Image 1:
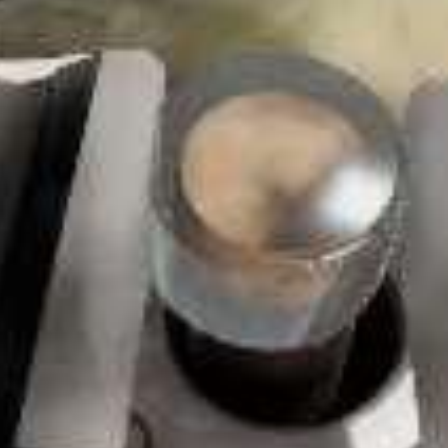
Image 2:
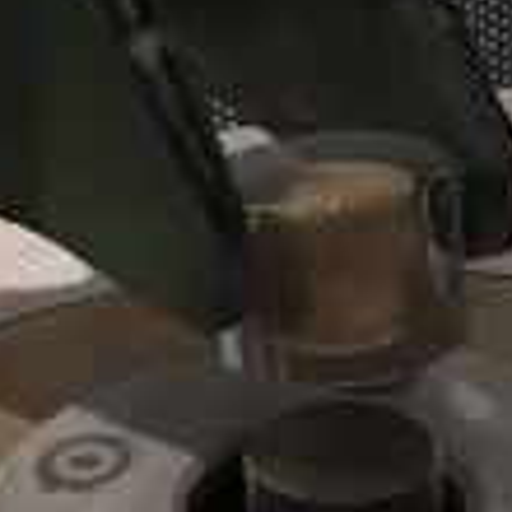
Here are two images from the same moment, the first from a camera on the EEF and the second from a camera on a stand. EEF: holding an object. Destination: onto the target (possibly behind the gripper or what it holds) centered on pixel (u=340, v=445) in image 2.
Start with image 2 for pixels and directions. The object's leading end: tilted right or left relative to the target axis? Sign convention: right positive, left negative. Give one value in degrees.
3
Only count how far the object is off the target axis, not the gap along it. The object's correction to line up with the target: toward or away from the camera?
Toward
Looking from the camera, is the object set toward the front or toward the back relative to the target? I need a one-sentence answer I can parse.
It is set toward the back.
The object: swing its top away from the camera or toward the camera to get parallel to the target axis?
Toward
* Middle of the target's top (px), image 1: (277, 278)
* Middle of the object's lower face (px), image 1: (265, 240)
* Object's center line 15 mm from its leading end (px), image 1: (276, 164)
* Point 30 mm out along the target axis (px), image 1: (299, 107)
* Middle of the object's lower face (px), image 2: (339, 333)
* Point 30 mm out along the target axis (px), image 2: (322, 150)
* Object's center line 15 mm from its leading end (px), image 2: (321, 184)
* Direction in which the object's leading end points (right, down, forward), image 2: [0.14, 0.97, 0.18]
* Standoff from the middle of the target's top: 10 mm
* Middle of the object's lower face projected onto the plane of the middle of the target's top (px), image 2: (344, 431)
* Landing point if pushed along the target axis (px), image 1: (259, 292)
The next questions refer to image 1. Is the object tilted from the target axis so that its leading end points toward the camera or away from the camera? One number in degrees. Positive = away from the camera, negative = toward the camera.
5
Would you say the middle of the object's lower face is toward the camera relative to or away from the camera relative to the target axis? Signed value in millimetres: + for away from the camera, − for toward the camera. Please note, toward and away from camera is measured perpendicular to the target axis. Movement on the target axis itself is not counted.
-2
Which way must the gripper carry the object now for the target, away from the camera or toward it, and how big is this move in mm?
Away from the camera, 2 mm.
